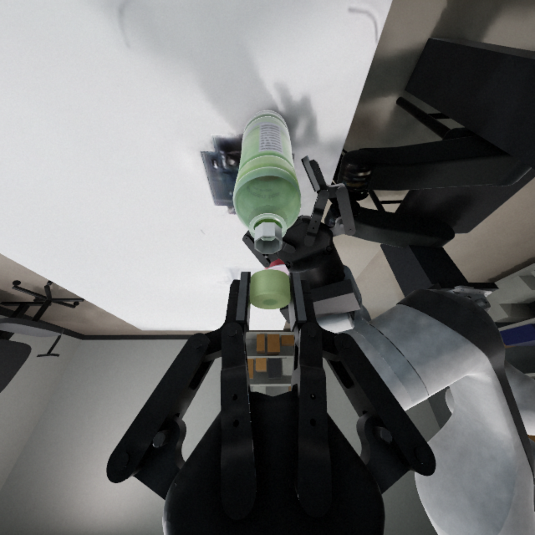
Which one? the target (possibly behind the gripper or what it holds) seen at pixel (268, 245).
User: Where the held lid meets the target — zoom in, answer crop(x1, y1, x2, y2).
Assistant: crop(230, 200, 340, 310)
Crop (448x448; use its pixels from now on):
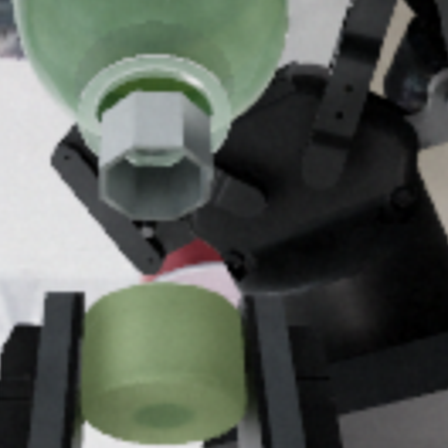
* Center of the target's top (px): (155, 185)
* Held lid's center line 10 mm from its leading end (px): (162, 374)
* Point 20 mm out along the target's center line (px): (156, 266)
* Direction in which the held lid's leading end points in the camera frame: [0.00, -0.82, 0.57]
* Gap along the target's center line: 28.6 mm
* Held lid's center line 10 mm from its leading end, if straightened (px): (163, 374)
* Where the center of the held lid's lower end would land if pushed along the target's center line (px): (159, 206)
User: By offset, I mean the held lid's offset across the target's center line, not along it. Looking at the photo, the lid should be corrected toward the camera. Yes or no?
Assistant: Yes
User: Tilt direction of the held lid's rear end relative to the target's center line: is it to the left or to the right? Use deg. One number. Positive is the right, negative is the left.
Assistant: 0
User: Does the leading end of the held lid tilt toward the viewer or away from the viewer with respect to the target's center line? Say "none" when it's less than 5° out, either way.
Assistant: none
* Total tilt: 0°
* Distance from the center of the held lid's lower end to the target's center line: 6.7 mm
